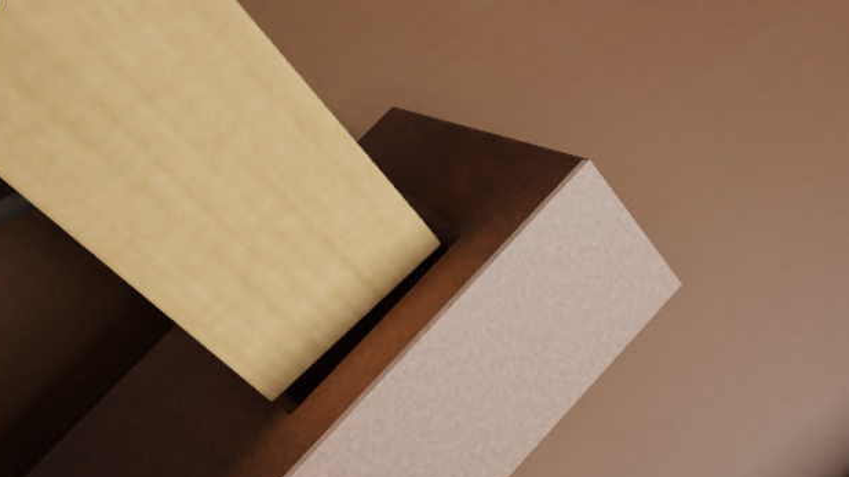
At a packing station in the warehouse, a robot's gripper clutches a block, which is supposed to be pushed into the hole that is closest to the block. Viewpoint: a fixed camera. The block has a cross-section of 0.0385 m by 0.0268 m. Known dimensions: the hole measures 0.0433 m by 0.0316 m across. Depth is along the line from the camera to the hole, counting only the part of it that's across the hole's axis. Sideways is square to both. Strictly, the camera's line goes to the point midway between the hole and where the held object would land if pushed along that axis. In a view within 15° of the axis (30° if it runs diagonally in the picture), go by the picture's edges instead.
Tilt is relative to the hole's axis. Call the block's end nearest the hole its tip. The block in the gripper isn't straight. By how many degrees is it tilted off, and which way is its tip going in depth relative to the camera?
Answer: 9°, tip away from the camera
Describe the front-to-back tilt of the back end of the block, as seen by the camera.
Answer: Leaning toward the camera
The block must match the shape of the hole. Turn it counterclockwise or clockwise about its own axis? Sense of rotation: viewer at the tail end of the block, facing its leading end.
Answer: Counterclockwise
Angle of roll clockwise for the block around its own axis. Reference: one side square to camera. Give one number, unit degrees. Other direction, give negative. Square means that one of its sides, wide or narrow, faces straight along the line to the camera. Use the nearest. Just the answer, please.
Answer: 4
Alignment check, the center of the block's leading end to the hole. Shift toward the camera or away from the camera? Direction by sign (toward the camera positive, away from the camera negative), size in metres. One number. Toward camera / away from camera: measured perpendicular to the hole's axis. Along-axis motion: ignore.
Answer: 0.000
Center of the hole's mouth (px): [348, 293]
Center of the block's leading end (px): [329, 288]
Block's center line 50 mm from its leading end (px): [128, 87]
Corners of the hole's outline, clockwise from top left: [397, 191], [471, 225], [289, 416], [239, 352]
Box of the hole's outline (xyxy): [239, 191, 471, 416]
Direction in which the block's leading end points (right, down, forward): [0.53, 0.61, 0.59]
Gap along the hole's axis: 0.003 m
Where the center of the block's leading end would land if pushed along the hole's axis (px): [342, 300]
